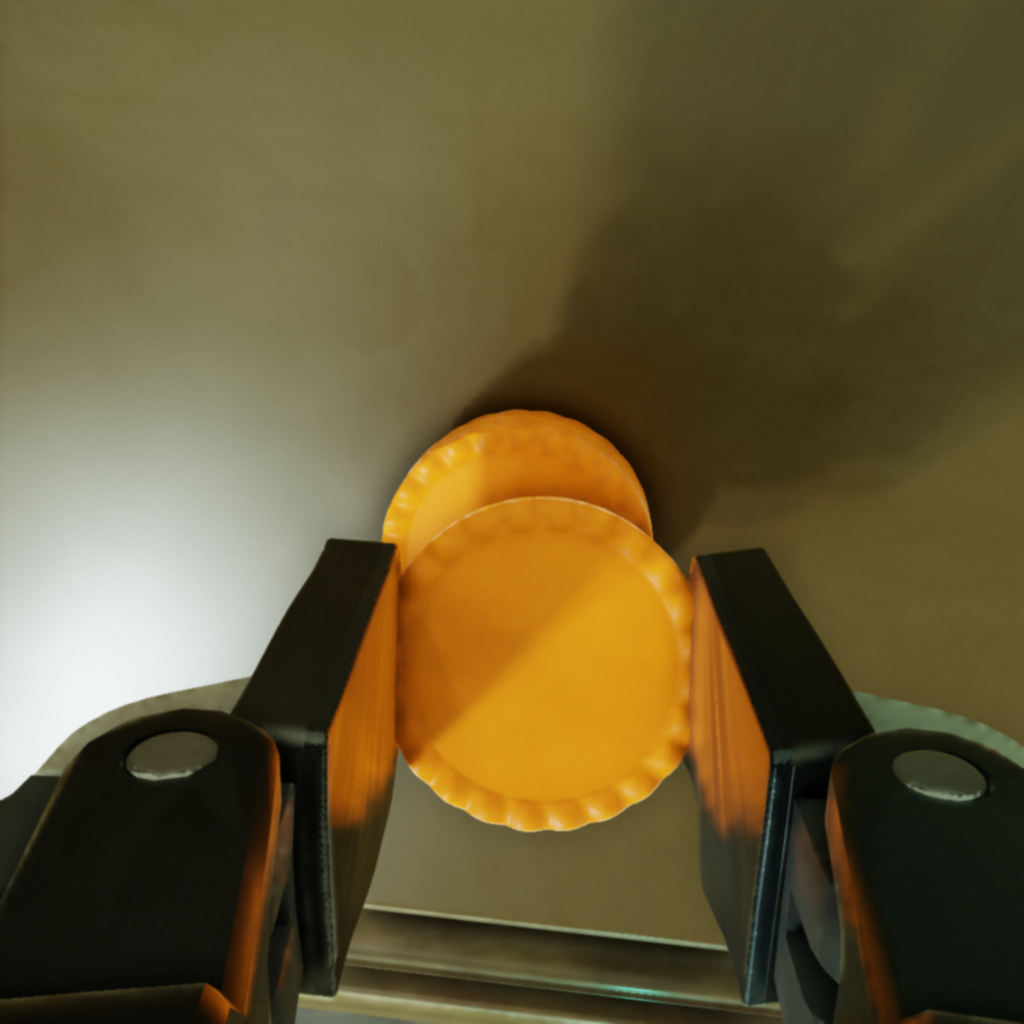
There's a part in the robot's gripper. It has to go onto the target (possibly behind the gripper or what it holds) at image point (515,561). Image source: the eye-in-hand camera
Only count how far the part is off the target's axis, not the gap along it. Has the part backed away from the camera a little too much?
Yes
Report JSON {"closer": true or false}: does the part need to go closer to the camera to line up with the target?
{"closer": true}
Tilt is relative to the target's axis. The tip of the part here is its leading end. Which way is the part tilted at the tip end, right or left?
Left
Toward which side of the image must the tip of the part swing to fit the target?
Right
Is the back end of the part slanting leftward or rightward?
It slants rightward.
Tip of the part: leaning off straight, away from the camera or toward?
Away
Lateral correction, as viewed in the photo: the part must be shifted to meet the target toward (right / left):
Left
